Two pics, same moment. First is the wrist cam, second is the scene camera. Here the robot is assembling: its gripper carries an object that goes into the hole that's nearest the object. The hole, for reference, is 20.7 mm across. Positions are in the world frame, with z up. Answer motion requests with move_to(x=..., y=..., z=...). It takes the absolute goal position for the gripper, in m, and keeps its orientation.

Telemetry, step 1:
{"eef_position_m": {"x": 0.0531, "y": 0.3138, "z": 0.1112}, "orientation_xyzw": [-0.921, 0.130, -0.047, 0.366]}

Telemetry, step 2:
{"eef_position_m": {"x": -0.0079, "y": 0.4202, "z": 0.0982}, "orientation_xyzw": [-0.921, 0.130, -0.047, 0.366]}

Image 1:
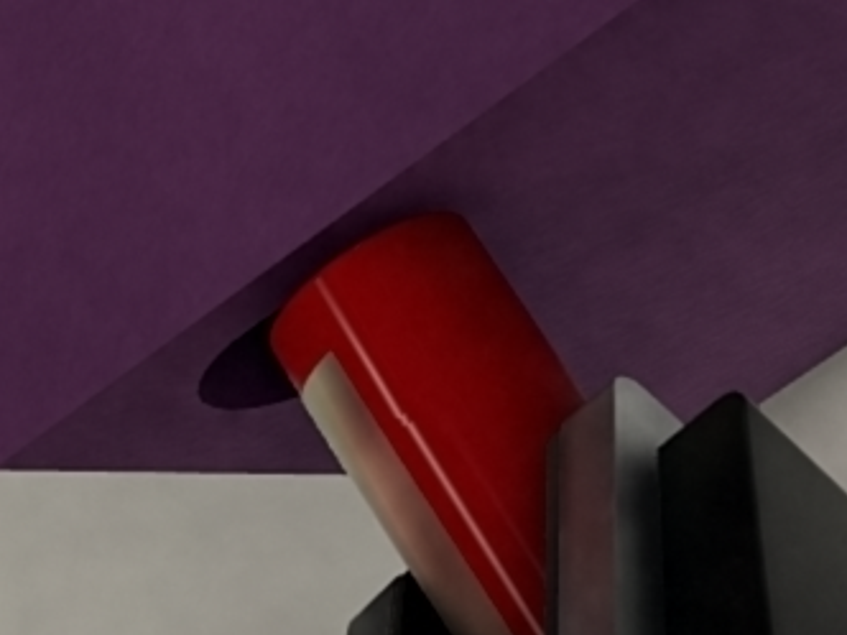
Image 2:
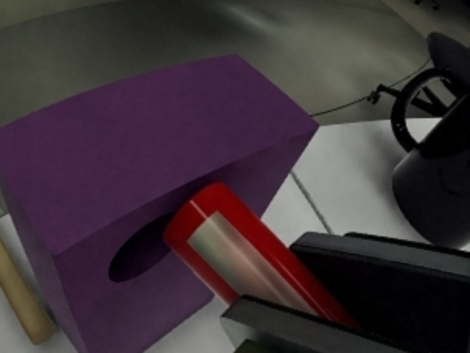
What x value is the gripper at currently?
-0.0079 m

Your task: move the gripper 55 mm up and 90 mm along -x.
move_to(x=-0.0979, y=0.4202, z=0.1532)

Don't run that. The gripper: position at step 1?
{"x": 0.0531, "y": 0.3138, "z": 0.1112}

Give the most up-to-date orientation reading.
[-0.921, 0.130, -0.047, 0.366]
